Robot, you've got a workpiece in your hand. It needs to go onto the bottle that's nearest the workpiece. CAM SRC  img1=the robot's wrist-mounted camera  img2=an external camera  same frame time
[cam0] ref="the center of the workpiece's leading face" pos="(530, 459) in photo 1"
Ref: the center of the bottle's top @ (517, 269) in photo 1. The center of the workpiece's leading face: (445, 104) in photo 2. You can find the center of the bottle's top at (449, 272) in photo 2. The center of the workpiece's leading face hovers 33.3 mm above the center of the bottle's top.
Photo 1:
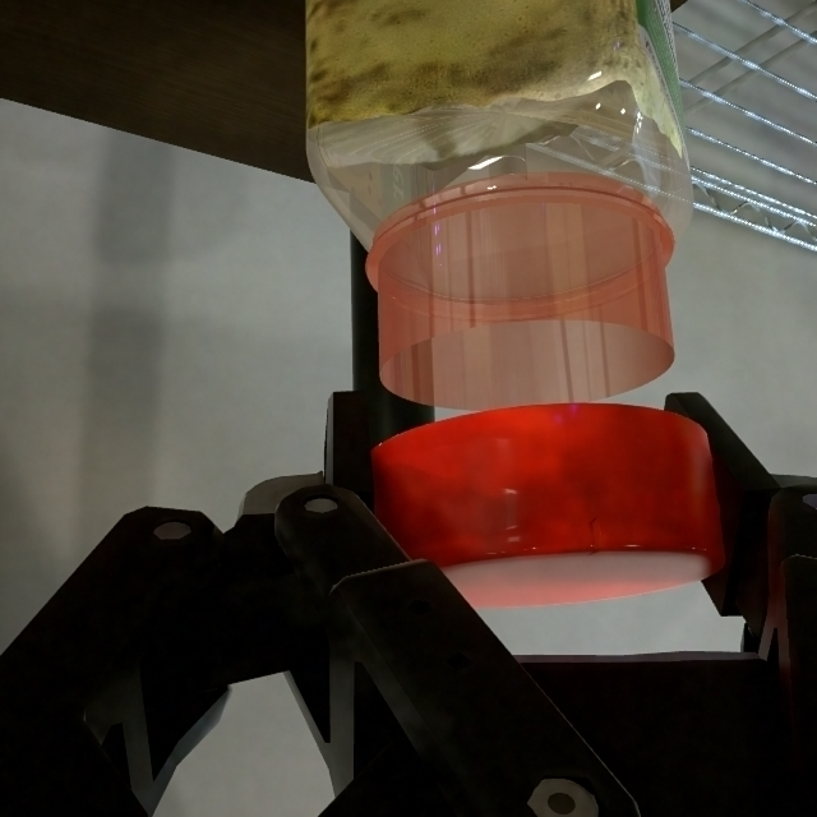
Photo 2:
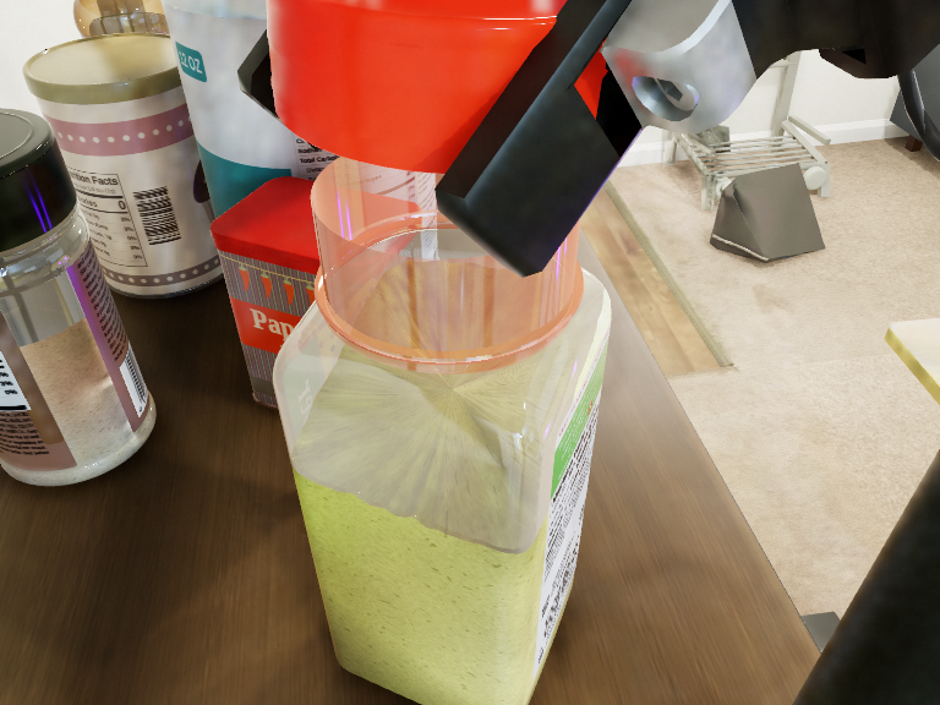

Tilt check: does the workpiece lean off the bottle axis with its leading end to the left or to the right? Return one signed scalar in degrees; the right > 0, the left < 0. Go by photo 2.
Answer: -4
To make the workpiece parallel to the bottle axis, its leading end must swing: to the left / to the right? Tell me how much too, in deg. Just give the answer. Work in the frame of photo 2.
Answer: Right, 4°
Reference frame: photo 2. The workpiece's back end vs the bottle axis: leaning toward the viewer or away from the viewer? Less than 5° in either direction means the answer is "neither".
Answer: neither
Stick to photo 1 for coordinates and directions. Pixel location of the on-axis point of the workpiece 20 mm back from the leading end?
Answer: (543, 584)
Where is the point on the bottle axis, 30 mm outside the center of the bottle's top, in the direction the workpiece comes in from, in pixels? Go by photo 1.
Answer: (529, 440)
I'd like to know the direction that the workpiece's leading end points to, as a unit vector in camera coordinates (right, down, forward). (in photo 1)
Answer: [-0.05, -0.94, 0.33]
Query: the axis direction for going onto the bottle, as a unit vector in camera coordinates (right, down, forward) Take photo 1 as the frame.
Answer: [-0.03, -0.96, 0.27]
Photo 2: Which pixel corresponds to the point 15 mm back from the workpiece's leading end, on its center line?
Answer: (449, 7)
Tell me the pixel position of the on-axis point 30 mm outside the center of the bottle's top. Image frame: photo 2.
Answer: (445, 123)
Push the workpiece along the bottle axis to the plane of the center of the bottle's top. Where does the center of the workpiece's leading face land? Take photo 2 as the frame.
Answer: (449, 272)
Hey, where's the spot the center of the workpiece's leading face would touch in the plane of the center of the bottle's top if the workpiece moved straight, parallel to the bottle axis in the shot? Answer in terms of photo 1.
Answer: (517, 269)
